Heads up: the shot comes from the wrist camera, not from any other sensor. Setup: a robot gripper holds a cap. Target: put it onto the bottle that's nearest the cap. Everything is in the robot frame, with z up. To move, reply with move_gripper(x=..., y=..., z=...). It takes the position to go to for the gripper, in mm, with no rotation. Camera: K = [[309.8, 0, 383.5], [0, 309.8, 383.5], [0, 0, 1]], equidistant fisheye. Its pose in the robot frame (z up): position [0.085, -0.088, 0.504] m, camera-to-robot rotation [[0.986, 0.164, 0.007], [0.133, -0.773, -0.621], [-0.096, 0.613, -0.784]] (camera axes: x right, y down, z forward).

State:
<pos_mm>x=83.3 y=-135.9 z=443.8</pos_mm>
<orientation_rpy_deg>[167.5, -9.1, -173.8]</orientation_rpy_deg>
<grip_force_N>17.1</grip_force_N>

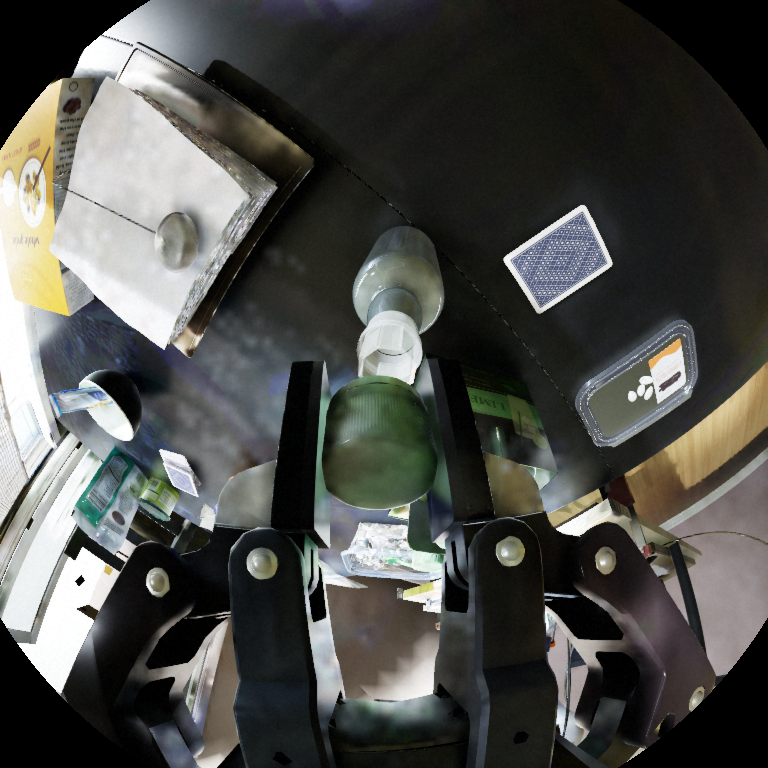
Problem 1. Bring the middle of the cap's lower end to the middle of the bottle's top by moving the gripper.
move_gripper(x=84.1, y=-142.3, z=414.4)
